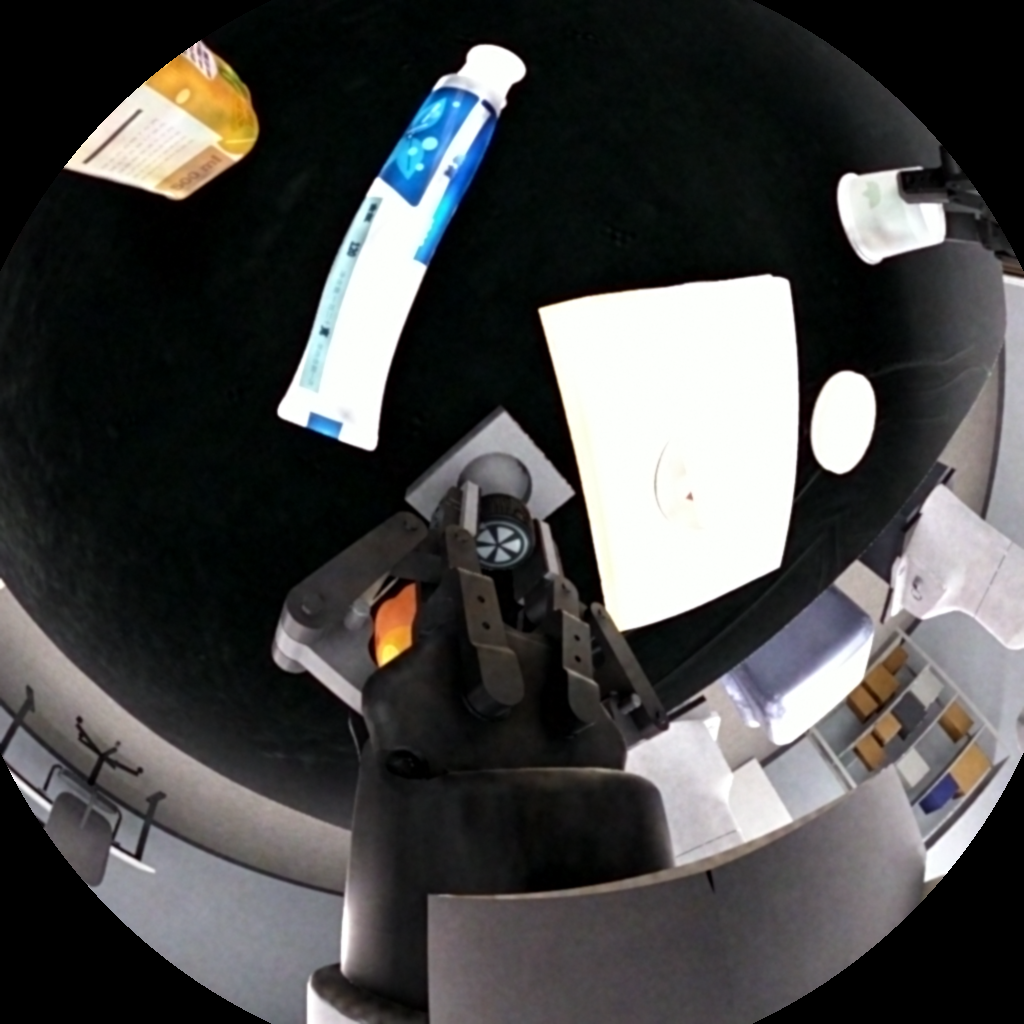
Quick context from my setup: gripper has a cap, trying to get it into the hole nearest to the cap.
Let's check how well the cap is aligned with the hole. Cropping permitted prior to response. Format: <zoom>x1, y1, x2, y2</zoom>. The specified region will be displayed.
<zoom>370, 380, 570, 580</zoom>
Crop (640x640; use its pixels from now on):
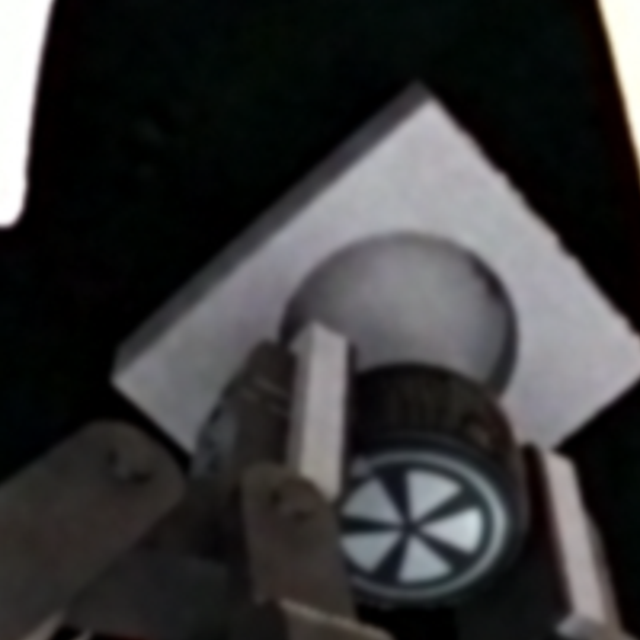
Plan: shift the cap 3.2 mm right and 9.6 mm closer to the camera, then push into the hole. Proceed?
Not yet. Tilt the cap's back end 8.9 degrees right and 6.9 degrees closer to the camera, pivoting on its leading end. Then make that move, and push it straight in.
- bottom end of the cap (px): (408,455)
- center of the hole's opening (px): (399,348)
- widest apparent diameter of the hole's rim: 245 px
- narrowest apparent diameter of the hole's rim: 223 px
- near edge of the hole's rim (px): (366,236)
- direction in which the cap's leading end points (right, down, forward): [-0.04, -0.57, 0.82]
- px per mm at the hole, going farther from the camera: 6.1
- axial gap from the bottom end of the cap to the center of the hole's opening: 15.2 mm
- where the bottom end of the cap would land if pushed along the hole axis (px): (395,409)
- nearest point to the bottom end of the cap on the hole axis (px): (412,390)
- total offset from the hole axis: 10.1 mm
